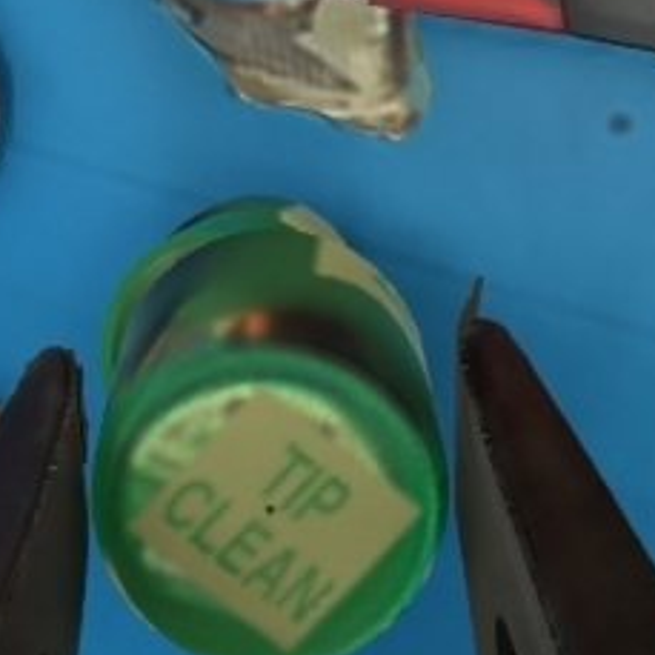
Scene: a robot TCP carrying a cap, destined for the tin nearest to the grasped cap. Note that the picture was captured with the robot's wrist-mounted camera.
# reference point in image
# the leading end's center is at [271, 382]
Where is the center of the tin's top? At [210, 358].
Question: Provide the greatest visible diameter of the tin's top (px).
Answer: 265
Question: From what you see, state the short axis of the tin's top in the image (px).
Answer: 224
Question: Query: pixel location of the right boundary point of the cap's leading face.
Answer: [425, 371]
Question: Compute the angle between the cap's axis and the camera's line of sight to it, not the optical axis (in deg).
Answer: 31
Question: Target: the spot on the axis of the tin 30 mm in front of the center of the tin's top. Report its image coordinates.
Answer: [99, 462]
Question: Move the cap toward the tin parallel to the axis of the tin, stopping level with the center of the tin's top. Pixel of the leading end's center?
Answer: [305, 341]
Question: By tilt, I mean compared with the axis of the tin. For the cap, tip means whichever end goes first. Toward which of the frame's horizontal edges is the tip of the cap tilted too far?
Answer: Toward the top edge
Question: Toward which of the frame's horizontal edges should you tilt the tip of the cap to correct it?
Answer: Toward the bottom edge
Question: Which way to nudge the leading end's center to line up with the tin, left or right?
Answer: Left
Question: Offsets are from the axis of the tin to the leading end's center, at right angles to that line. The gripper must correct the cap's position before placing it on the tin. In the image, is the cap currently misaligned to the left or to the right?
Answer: To the right
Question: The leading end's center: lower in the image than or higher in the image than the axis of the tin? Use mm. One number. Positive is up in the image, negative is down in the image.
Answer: 2.4
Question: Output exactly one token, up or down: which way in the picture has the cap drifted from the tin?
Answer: up
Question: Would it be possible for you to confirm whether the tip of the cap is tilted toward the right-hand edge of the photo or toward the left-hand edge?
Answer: It is tilted toward the left-hand edge.
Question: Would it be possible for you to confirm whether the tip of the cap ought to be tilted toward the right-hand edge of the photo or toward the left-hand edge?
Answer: It ought to be tilted toward the right-hand edge.
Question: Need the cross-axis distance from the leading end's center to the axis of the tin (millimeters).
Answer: 11.1
